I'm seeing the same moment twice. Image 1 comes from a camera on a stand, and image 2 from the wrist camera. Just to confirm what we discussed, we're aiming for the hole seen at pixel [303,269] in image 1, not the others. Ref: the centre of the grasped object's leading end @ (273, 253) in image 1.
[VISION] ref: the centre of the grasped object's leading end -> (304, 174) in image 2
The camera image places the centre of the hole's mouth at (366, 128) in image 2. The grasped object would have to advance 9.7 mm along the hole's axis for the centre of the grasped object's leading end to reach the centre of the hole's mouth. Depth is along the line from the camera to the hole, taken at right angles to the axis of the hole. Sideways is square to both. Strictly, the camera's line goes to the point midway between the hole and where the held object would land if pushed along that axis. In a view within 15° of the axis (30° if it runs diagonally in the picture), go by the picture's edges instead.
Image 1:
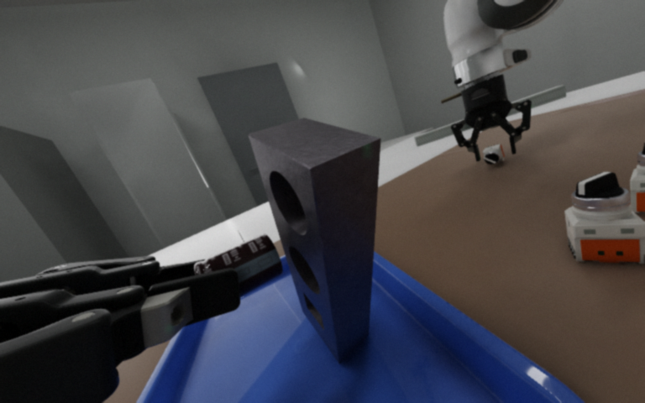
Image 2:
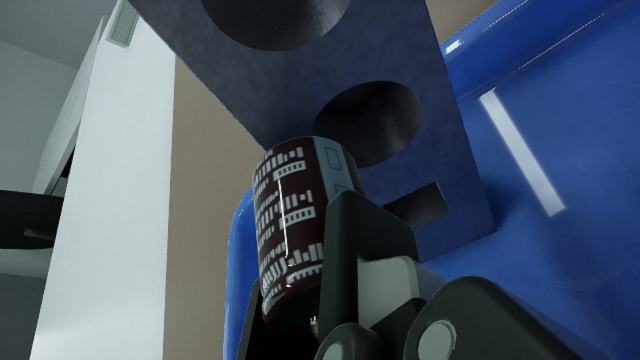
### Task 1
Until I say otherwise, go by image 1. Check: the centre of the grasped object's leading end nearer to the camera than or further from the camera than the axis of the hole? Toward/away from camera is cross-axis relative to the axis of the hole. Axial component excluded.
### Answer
Further
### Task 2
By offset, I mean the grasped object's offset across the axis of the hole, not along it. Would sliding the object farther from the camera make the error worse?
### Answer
Yes
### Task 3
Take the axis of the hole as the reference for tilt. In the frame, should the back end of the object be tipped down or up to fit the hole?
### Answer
down
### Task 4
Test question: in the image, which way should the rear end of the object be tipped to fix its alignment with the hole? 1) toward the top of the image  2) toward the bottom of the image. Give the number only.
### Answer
2
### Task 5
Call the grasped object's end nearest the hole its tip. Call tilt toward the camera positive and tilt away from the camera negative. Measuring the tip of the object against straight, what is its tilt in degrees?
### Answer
-3°
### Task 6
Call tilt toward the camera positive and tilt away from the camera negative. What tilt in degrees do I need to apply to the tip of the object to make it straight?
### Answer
+3°
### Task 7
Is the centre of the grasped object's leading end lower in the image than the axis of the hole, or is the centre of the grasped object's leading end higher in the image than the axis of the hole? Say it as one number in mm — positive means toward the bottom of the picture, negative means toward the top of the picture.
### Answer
-20
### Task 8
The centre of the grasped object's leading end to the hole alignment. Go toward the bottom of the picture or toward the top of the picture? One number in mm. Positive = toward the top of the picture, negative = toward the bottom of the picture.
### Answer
-20
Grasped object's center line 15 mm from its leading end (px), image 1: (251, 263)
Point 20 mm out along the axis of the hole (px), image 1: (275, 288)
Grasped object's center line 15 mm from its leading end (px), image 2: (311, 213)
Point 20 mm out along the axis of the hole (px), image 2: (388, 177)
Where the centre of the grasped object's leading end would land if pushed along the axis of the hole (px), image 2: (297, 151)
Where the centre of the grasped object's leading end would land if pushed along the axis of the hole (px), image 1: (285, 245)
